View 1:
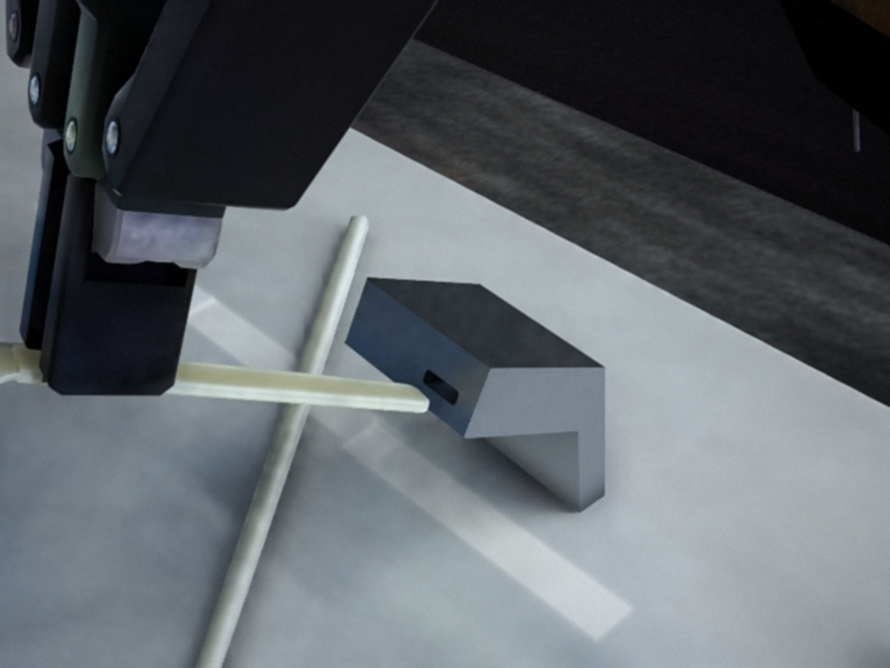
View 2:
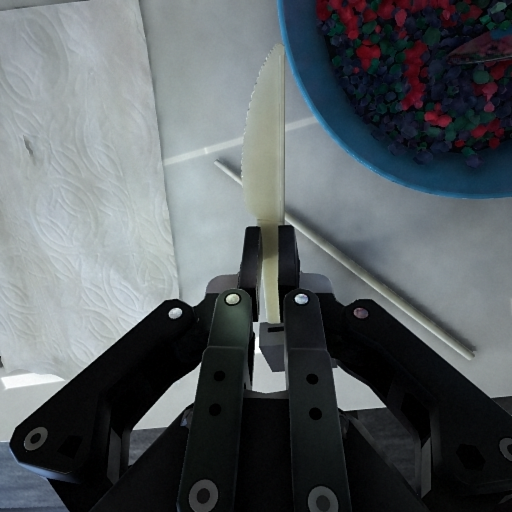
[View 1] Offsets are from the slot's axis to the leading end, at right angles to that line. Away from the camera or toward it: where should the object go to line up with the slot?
Toward it
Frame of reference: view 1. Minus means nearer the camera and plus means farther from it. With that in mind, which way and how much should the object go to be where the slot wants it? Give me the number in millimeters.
-1.2 mm
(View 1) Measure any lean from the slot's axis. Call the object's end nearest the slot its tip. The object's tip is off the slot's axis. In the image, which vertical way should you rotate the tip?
Up
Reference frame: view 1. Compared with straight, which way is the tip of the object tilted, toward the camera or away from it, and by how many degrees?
Toward the camera, 10.5°
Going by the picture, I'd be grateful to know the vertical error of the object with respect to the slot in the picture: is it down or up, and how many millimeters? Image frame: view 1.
Down, 2.3 mm
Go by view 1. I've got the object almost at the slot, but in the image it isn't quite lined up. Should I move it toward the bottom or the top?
top
